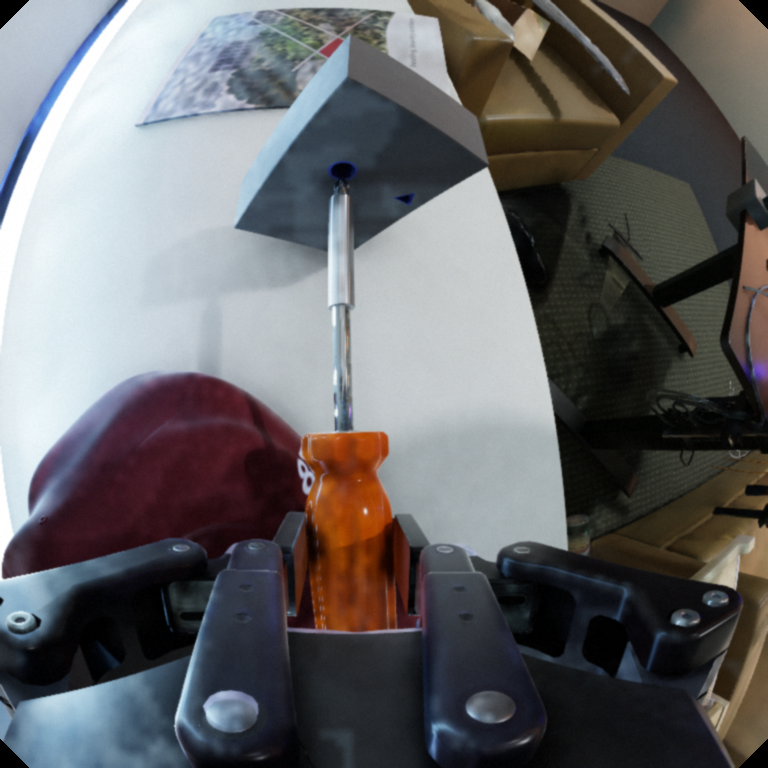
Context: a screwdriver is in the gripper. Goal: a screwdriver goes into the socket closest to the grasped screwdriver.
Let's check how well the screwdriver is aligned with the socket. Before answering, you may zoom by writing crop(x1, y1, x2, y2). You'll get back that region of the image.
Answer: crop(290, 120, 400, 230)
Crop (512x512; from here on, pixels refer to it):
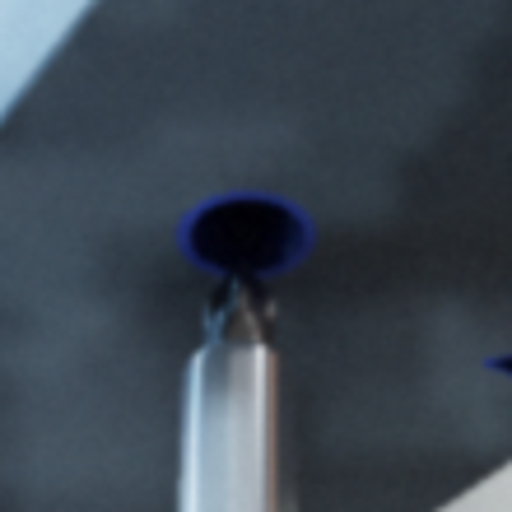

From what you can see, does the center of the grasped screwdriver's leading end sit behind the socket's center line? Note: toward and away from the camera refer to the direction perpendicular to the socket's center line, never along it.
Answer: Yes

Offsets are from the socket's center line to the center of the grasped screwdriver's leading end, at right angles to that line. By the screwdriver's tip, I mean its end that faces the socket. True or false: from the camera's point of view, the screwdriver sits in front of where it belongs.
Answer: False
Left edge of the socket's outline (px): (188, 236)
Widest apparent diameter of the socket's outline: 115 px
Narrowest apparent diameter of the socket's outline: 72 px
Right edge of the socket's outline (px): (304, 237)
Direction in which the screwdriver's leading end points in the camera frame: [-0.04, -0.99, 0.12]
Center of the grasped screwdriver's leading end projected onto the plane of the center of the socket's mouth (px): (241, 253)
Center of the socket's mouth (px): (246, 236)
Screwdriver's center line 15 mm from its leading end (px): (239, 394)
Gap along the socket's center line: 1.5 mm
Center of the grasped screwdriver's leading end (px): (241, 265)
